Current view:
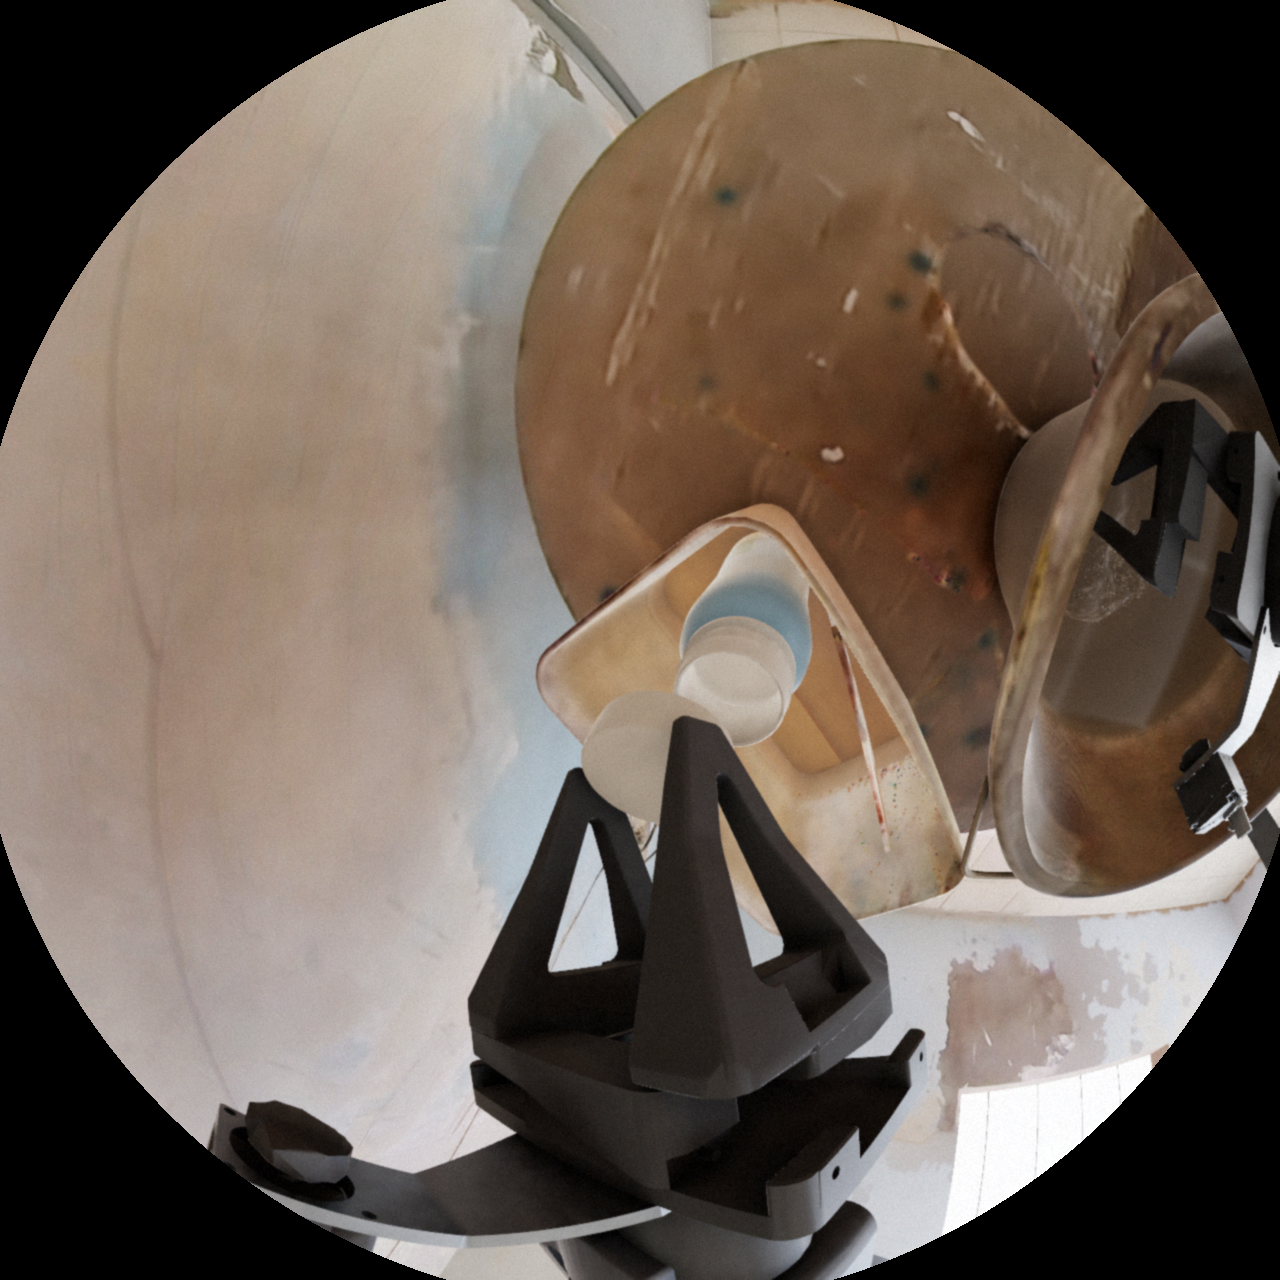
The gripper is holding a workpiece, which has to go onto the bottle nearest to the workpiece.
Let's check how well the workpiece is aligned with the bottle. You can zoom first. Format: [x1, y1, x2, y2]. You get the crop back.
[540, 530, 850, 840]
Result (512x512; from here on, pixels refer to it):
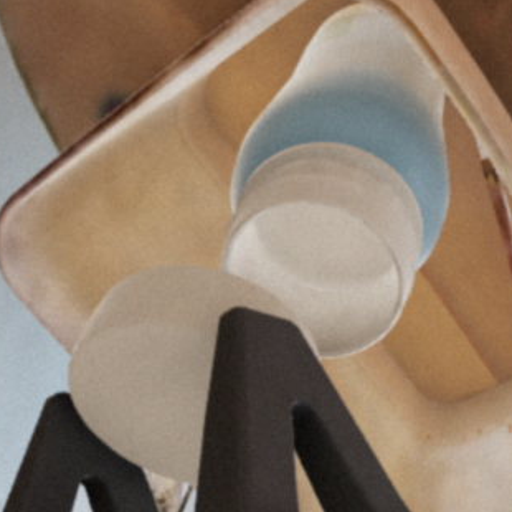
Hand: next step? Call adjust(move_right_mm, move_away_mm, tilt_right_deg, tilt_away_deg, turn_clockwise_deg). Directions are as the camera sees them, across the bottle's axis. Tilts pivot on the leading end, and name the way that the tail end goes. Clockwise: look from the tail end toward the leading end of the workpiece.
adjust(12.7, -11.9, -3, -6, 0)
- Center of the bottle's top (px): [311, 284]
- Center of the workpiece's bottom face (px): [204, 356]
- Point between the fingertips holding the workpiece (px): [160, 362]
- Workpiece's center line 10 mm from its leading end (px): [188, 398]
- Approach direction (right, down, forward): [0.33, -0.42, 0.84]
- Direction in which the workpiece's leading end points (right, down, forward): [0.30, -0.53, 0.79]
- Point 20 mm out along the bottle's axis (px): [289, 351]
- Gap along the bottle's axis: 15 mm
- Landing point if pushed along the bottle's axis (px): [228, 307]
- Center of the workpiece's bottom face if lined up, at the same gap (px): [294, 334]
